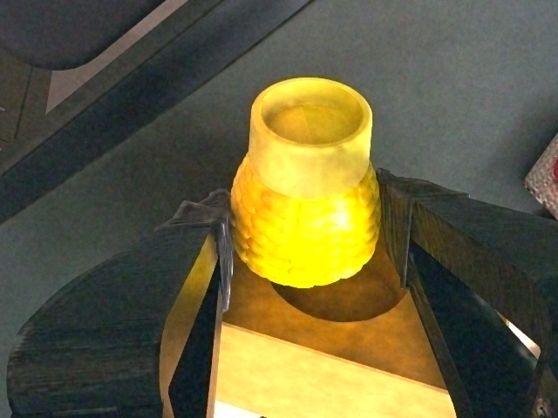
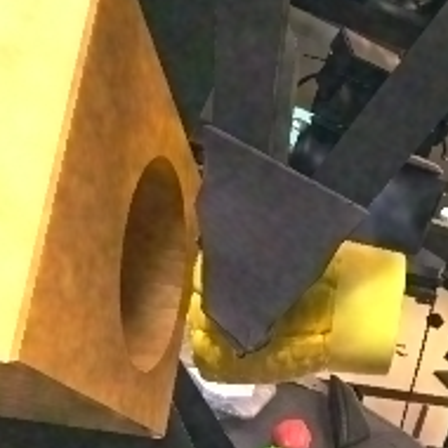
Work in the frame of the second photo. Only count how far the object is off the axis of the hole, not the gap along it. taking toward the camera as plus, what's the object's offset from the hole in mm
-9.9 mm

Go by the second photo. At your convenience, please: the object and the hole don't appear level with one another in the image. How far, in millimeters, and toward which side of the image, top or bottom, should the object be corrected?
Toward the top, 2.5 mm
